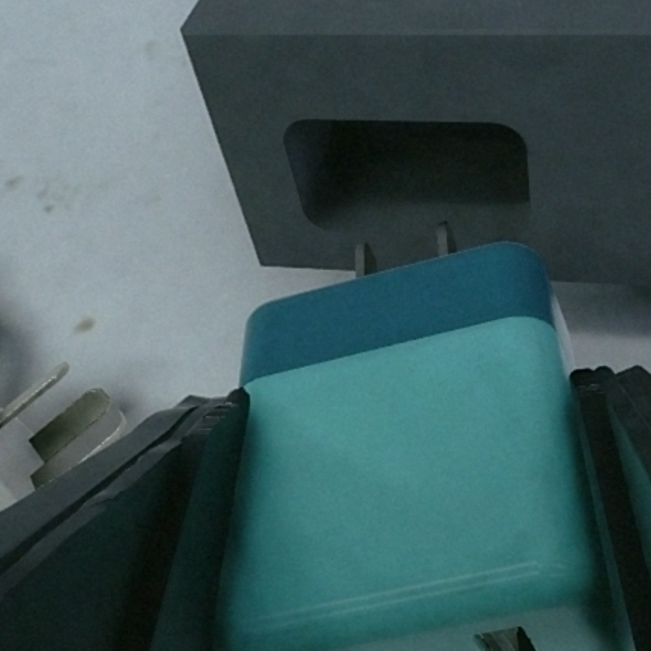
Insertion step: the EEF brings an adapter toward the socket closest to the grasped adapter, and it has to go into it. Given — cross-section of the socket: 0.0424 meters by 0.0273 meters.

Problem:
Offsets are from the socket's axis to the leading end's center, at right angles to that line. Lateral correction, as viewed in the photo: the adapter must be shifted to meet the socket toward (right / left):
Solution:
Left
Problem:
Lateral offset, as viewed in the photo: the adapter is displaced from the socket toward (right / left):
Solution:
Right
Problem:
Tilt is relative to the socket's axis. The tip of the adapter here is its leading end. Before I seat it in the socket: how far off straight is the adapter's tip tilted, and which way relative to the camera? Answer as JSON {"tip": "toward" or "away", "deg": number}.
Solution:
{"tip": "away", "deg": 3}
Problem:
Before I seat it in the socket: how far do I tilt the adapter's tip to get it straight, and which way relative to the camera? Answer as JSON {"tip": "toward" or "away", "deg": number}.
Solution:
{"tip": "toward", "deg": 3}
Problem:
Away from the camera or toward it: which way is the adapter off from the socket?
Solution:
toward
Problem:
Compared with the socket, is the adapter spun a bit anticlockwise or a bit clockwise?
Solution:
anticlockwise
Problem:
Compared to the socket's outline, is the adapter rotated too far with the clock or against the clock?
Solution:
against
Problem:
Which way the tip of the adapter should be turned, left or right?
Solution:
It should be turned to the right.
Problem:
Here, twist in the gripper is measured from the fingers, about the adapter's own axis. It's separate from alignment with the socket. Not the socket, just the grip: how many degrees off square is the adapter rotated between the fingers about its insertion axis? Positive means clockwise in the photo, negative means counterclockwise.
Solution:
-10°
